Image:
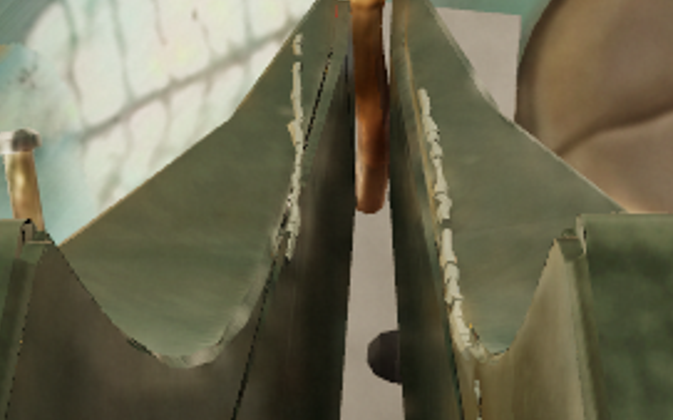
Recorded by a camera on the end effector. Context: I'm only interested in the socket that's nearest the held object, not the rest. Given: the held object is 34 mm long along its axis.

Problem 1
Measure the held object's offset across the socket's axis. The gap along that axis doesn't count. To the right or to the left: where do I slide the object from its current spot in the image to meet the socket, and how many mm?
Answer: To the right, 4 mm
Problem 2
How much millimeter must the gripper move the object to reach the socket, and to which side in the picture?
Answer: 4 mm to the right
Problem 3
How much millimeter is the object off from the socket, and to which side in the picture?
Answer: 4 mm to the left
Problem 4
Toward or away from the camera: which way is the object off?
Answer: Away from the camera
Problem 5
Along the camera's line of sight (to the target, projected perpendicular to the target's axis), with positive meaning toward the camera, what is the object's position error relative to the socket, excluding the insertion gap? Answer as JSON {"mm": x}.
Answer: {"mm": -3}
